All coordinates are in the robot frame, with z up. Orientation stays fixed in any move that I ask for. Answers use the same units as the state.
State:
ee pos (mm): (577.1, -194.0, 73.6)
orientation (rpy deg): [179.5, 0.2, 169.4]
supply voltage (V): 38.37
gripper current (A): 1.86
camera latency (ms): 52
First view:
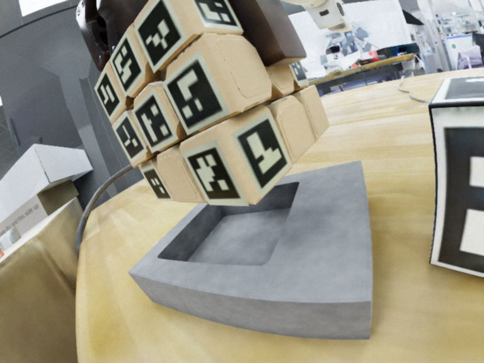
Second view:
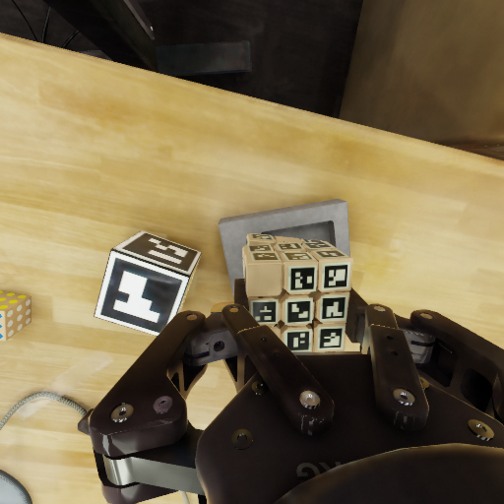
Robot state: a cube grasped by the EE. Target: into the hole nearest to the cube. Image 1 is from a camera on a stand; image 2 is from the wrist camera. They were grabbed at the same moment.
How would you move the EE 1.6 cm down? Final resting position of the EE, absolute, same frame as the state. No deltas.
(577.1, -194.0, 57.6)
